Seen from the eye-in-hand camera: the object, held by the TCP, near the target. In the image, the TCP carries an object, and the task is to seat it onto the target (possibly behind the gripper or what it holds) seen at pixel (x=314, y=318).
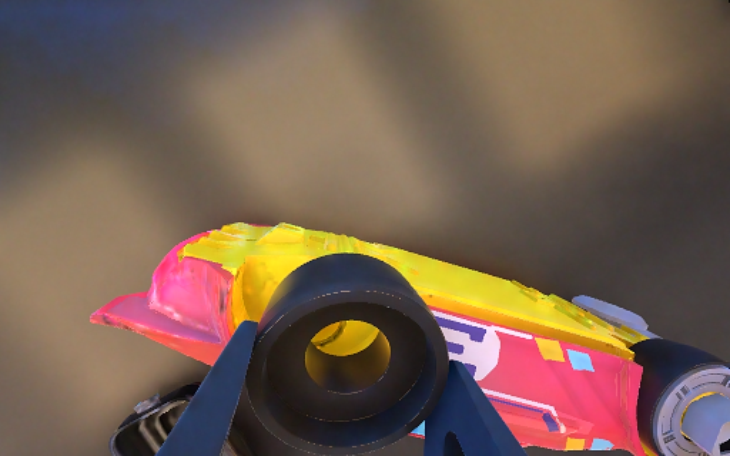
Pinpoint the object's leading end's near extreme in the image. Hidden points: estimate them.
(344, 251)
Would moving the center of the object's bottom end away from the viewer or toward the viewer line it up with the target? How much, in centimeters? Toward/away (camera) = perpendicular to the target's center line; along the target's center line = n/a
Away, 0.05 cm
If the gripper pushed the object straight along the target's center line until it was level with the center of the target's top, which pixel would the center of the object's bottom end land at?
(342, 315)
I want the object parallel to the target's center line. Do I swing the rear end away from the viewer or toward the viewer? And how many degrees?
Toward, 10°
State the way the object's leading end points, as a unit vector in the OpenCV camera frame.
[-0.13, -0.32, 0.94]
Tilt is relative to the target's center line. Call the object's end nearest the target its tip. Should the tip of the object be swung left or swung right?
It should be swung right.
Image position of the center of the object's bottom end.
(343, 323)
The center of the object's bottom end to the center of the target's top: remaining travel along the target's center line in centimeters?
0.59 cm
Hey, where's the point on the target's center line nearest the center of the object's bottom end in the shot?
(313, 326)
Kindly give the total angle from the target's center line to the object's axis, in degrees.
10°
